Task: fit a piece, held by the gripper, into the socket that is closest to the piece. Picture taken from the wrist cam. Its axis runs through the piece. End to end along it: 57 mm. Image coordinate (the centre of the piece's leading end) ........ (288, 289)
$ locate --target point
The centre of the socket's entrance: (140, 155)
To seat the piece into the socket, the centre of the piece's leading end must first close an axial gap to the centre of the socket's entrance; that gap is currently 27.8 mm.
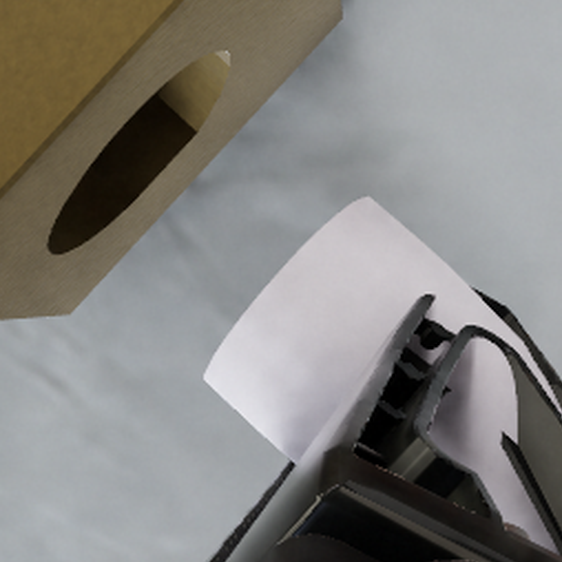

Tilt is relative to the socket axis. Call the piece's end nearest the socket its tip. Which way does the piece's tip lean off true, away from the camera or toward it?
Away
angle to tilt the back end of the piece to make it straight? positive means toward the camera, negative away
-5°
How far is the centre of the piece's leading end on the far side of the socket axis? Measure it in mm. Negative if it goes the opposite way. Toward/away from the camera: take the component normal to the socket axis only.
3
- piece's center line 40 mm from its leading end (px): (496, 481)
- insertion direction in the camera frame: [-0.74, -0.68, 0.00]
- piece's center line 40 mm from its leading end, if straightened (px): (494, 479)
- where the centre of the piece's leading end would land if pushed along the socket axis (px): (144, 158)
